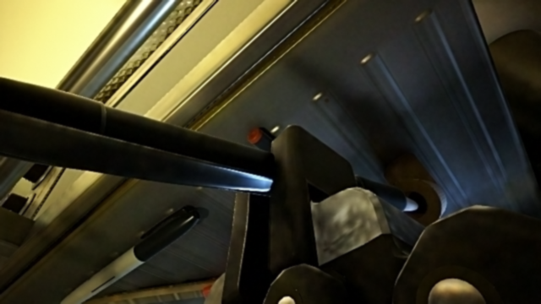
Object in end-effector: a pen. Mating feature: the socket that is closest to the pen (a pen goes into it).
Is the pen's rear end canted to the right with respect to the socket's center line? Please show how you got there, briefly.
Leading end at (414, 206)
50 mm back along its center line: (347, 191)
If it were straight, that would be at (390, 216)
The difference has a component of 44.0 px to the left
At about 3.59 px/mm, that's 44.0 / 3.59 = 12.3 mm
Its rear end leans asin(12.3 / 50) = 14° that way, so its leading end points to the right
Answer: No
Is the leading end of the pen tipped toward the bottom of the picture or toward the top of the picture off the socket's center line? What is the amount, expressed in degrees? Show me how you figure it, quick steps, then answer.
Leading end at (414, 206)
50 mm back along its center line: (347, 191)
If it were straight, that would be at (390, 216)
The difference has a component of 23.7 px toward the top of the picture
At about 3.57 px/mm, that's 23.7 / 3.57 = 6.6 mm
Its rear end leans asin(6.6 / 50) = 8° that way, so its leading end points toward the bottom of the picture
Answer: 8° down
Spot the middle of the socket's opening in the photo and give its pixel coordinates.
(411, 205)
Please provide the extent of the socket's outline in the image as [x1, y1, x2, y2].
[396, 191, 426, 219]
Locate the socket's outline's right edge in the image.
(427, 205)
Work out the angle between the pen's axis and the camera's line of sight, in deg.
22
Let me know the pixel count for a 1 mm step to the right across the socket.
2.6
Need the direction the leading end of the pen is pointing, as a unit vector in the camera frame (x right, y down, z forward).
[0.71, 0.20, 0.67]
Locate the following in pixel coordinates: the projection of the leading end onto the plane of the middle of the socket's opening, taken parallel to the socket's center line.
(416, 205)
